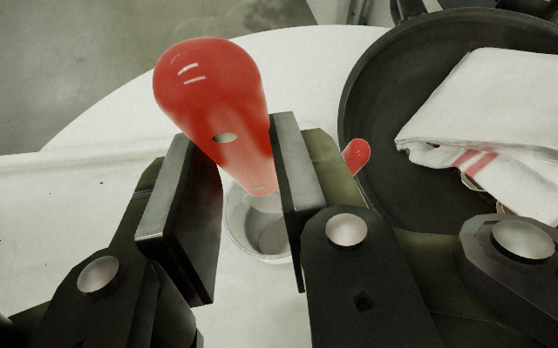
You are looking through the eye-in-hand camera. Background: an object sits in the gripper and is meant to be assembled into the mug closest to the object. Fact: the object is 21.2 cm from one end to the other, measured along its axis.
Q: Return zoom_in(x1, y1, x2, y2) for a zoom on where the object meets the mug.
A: zoom_in(200, 80, 380, 260)
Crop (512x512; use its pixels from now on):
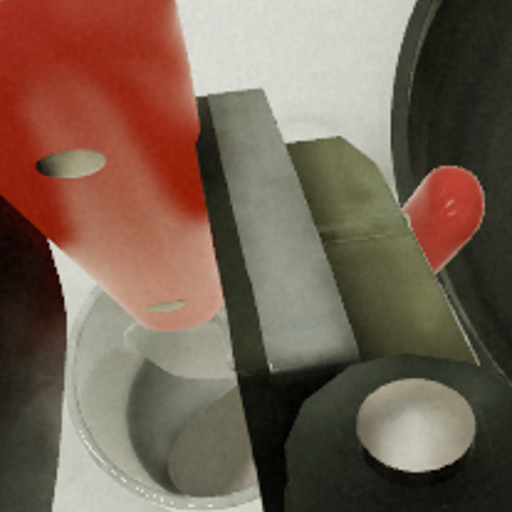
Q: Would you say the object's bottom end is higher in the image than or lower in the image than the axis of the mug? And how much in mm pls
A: 4.2 mm lower
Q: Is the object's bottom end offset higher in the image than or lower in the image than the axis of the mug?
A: lower
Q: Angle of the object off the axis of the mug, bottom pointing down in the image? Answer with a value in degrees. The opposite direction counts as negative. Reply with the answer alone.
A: -6
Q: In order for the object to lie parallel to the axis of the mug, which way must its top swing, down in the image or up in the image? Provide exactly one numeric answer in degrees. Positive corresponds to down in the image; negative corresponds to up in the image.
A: -6
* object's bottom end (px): [219, 376]
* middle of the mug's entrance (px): [202, 364]
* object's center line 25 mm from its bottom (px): [213, 366]
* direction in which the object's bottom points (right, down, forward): [0.06, 0.22, 0.97]
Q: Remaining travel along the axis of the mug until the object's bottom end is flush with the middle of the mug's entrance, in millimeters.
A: Hard to tell when looking along the axis: probably 0 to 23 mm. A look from the side would help.
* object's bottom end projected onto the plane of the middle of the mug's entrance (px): [219, 378]
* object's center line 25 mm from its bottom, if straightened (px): [213, 357]
